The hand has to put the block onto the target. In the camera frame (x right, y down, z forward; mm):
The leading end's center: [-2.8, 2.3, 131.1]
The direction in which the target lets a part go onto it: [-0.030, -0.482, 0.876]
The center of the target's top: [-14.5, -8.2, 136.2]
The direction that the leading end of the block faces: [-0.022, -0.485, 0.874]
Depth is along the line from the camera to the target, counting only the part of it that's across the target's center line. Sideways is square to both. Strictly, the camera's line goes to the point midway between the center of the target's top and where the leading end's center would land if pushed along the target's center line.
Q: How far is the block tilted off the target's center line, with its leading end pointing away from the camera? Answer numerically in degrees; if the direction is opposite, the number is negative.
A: 0
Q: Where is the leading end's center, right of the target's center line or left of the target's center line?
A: right
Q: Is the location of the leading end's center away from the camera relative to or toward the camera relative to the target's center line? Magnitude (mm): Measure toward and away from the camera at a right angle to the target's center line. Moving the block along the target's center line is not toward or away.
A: away, 6 mm
